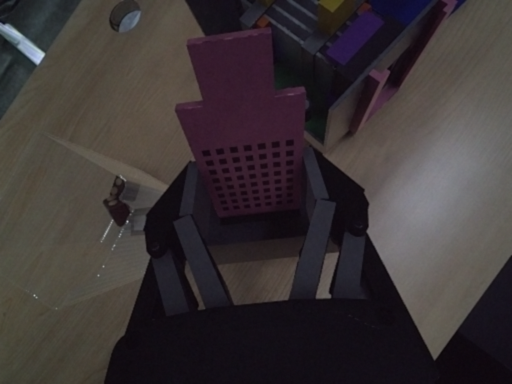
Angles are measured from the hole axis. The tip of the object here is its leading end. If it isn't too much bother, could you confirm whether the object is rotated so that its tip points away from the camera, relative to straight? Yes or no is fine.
No
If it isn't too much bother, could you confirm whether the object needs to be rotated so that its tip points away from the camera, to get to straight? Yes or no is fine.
Yes
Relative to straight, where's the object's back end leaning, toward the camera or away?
It's leaning away from the camera.
